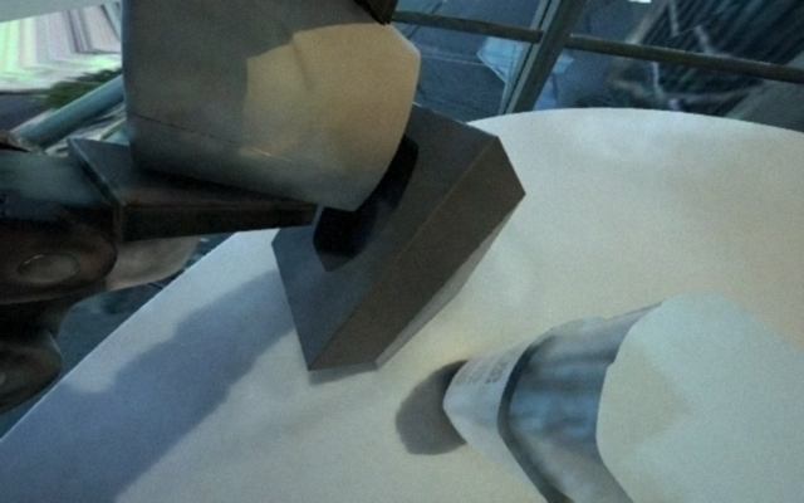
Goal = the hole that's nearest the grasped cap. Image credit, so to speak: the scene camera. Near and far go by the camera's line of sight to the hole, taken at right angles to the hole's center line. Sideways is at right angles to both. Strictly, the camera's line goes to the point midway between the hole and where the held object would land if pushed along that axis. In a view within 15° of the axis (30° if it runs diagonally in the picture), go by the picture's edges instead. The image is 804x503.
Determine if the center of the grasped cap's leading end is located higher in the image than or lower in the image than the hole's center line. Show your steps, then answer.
Leading end at (369, 134), hole at (358, 200)
Gap along the axis ≈ 5.9 mm
Pushed straight in, it lands at (383, 146)
Its miss has a component of 58.7 px toward the top of the picture
Scale that way ≈ 3.26 px/mm
Offset = 58.7 / 3.26 = 18.0 mm
Answer: Higher
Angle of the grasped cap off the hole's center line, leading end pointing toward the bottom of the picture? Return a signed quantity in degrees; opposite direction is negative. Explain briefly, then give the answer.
Leading end at (369, 134)
30 mm back along its center line: (249, 74)
If it were straight, that would be at (260, 38)
The difference has a component of 35.7 px toward the bottom of the picture
At about 5.32 px/mm, that's 35.7 / 5.32 = 6.7 mm
Its rear end leans asin(6.7 / 30) = 13° that way, so its leading end points toward the top of the picture
Answer: -13
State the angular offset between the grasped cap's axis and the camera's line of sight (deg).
60°
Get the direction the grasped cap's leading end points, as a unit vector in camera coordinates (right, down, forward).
[0.71, 0.06, 0.70]
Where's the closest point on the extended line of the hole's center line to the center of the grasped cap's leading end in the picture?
(343, 192)
